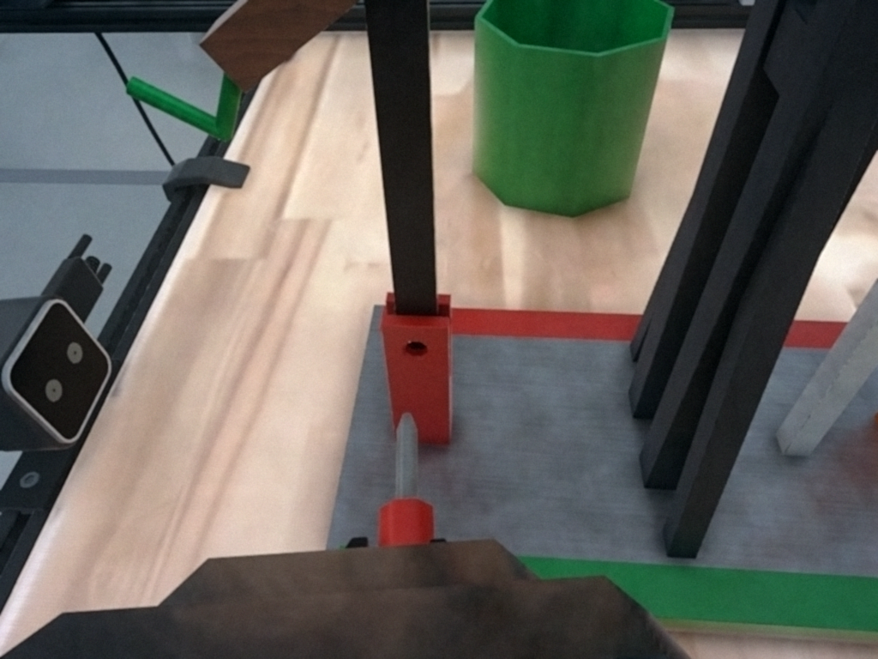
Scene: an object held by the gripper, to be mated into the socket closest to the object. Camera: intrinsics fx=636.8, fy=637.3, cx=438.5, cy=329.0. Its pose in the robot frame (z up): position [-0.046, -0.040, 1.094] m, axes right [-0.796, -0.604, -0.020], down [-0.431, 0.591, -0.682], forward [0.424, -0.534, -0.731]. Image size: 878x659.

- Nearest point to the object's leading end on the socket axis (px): x=407, y=420
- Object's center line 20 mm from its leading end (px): x=407, y=470

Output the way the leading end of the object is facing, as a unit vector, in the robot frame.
[0.63, -0.77, -0.06]

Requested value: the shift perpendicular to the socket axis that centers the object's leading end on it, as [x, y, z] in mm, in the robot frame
[0.1, 0.0, -3.2]
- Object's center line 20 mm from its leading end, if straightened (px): x=399, y=472
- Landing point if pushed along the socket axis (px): x=415, y=344

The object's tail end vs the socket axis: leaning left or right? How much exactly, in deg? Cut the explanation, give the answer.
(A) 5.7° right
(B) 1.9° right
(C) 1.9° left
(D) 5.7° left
A
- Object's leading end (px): x=407, y=414

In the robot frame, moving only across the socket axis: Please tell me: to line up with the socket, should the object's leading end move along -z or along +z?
-z
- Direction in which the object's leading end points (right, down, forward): [-0.04, -0.69, 0.72]
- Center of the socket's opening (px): x=416, y=350

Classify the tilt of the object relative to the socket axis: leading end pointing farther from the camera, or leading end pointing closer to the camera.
Farther

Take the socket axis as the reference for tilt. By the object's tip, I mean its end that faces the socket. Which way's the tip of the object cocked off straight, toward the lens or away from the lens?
Away

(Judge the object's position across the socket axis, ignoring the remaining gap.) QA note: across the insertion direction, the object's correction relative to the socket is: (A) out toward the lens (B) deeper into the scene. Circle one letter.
B

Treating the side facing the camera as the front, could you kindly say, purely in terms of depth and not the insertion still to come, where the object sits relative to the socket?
In front of it
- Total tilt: 7.1°
